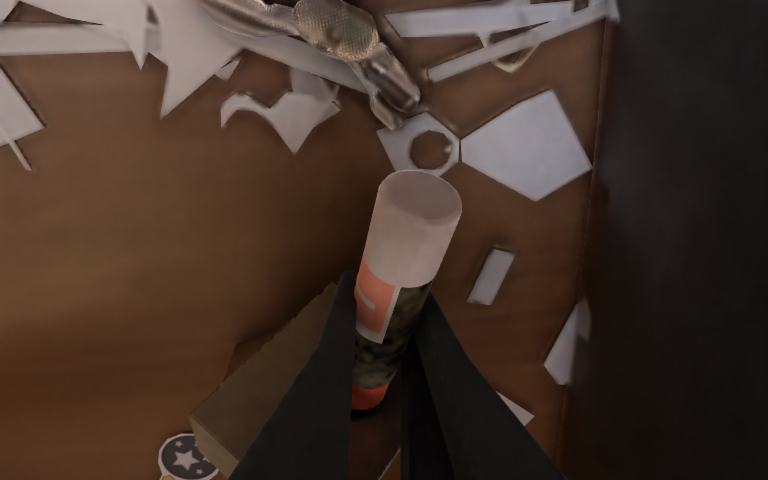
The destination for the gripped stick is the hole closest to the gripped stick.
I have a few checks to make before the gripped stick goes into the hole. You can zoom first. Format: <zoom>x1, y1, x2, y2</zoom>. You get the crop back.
<zoom>280, 260, 460, 440</zoom>
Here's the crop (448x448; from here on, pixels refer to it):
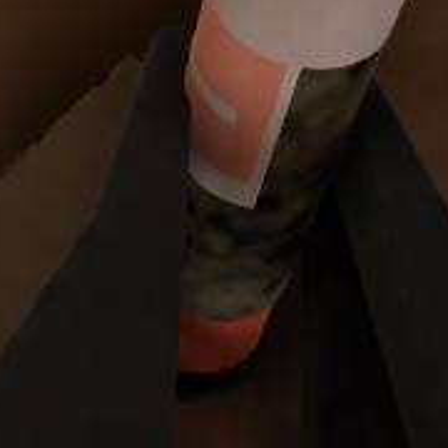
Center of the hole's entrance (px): (183, 319)
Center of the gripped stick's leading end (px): (199, 315)
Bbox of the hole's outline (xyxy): [107, 249, 258, 394]
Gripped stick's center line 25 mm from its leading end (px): (233, 209)
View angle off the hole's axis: 25.6 deg
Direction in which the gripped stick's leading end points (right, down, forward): [-0.19, 0.70, 0.69]
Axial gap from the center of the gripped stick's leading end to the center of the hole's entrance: 3.1 mm
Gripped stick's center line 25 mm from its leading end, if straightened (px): (231, 222)
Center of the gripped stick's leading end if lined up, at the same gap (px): (187, 309)
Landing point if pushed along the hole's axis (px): (195, 325)
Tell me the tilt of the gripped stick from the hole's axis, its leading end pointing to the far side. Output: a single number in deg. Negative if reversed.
-3.9
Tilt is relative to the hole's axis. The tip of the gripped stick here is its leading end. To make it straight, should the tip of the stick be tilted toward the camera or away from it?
The tip should be tilted 3.9° away from the camera.
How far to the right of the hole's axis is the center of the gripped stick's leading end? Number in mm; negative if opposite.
+1.8
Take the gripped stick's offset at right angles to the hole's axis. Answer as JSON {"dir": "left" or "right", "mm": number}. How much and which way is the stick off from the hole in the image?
{"dir": "right", "mm": 1.8}
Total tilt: 4.0 deg
